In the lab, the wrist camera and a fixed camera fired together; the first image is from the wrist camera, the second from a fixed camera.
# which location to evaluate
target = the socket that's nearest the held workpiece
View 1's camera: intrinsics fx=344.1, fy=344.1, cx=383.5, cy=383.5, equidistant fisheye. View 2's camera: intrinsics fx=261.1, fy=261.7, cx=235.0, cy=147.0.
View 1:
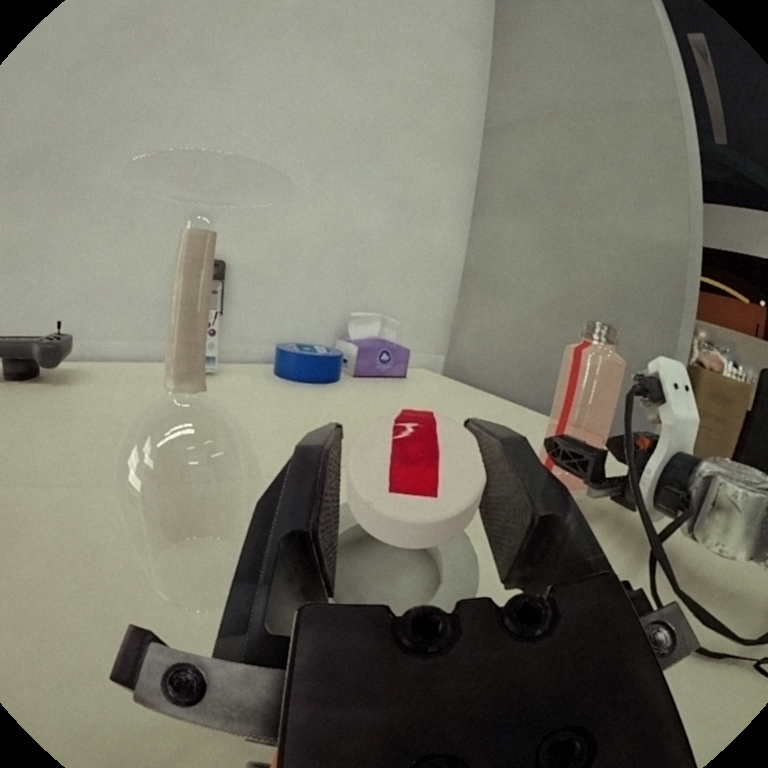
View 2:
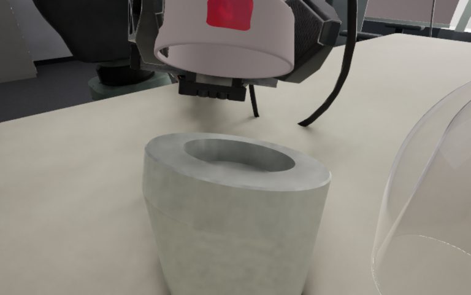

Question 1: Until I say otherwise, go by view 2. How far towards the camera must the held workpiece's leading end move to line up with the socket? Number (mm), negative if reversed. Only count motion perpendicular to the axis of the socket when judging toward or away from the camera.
-12

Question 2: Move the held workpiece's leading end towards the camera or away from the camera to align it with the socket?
Away

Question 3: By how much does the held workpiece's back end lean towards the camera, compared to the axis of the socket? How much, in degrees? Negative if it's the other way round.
-8

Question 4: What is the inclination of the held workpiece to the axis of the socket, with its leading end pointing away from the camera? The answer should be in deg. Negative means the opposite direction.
-8

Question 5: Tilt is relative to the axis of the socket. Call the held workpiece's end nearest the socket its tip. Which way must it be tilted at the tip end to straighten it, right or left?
left

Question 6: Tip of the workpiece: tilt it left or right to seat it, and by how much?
Left by 4°

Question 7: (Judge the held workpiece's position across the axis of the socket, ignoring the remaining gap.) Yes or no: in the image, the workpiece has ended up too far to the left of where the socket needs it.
Yes

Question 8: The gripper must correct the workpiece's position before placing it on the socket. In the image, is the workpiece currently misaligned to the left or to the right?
To the left
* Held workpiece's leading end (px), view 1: (414, 487)
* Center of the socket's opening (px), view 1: (382, 566)
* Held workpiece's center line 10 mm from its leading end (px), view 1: (417, 467)
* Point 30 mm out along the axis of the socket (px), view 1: (378, 515)
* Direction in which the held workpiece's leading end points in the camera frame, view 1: [-0.01, 0.76, 0.64]
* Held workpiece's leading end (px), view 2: (224, 65)
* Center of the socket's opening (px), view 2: (239, 152)
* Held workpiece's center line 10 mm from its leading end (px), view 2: (227, 30)
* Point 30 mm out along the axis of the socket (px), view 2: (252, 68)
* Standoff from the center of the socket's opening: 29 mm
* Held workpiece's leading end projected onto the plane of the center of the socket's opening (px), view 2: (211, 157)
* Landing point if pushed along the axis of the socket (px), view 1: (411, 539)

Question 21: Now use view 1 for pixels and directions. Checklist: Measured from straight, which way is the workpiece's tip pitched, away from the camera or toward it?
The tip is pitched 9° away from the camera.

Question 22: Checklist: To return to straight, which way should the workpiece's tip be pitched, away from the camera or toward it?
The tip should be pitched 9° toward the camera.

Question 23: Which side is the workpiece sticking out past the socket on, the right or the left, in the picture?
right

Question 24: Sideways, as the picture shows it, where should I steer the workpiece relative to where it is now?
Further left
